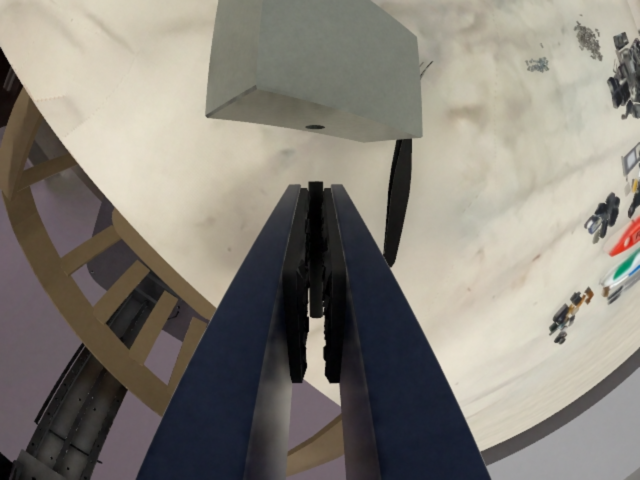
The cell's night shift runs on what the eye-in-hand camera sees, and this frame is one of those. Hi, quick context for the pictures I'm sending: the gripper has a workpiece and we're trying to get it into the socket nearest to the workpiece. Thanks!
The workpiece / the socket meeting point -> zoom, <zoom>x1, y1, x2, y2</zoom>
<zoom>240, 70, 470, 300</zoom>
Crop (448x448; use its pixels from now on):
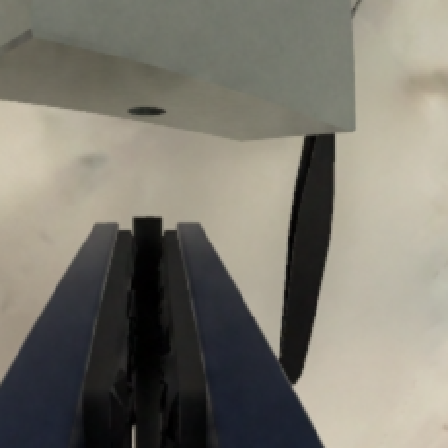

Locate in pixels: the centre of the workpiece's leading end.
x=147, y=217

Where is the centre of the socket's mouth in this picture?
x=146, y=111

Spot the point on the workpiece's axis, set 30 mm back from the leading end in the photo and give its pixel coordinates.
x=148, y=397

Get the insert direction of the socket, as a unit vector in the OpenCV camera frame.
[0.01, -0.98, -0.18]

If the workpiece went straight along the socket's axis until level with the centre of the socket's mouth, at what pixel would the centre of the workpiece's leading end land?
x=148, y=122

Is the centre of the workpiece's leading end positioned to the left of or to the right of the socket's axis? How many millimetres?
0 mm

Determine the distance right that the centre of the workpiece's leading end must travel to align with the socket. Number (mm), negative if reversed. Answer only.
0

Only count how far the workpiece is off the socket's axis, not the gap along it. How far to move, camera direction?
8 mm toward the camera.

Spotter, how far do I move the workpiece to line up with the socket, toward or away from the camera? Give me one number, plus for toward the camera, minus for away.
+8 mm
